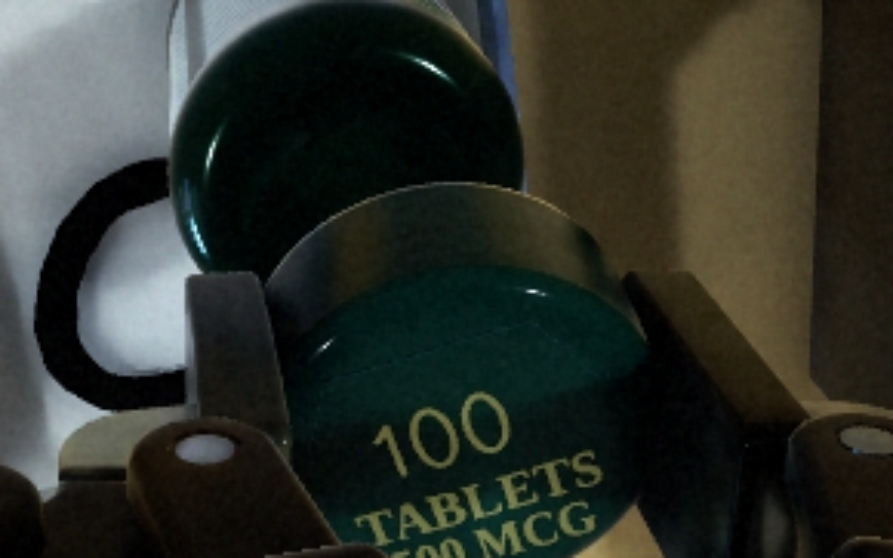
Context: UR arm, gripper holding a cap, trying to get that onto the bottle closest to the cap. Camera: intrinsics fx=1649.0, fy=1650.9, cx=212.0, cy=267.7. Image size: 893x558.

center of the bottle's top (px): (368, 243)
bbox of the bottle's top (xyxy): [247, 126, 489, 354]
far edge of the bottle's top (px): (404, 348)
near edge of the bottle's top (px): (329, 133)
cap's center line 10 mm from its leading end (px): (450, 401)
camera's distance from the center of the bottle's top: 21.1 cm
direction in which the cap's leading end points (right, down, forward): [-0.03, -0.55, 0.84]
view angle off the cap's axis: 37°
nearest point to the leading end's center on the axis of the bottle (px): (410, 377)
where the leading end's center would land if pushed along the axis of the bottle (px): (389, 214)
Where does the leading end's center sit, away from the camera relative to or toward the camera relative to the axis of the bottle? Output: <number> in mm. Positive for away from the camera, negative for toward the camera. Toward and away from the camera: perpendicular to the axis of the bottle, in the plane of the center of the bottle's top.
-2.9
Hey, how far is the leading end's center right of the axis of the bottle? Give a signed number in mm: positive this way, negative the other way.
3.7
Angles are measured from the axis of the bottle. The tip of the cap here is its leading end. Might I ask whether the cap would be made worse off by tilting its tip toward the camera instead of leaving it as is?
Yes
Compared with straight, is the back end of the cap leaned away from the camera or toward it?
Away from the camera
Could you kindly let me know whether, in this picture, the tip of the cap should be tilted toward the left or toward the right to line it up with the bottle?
The tip should be tilted toward the left.
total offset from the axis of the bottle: 4.7 mm
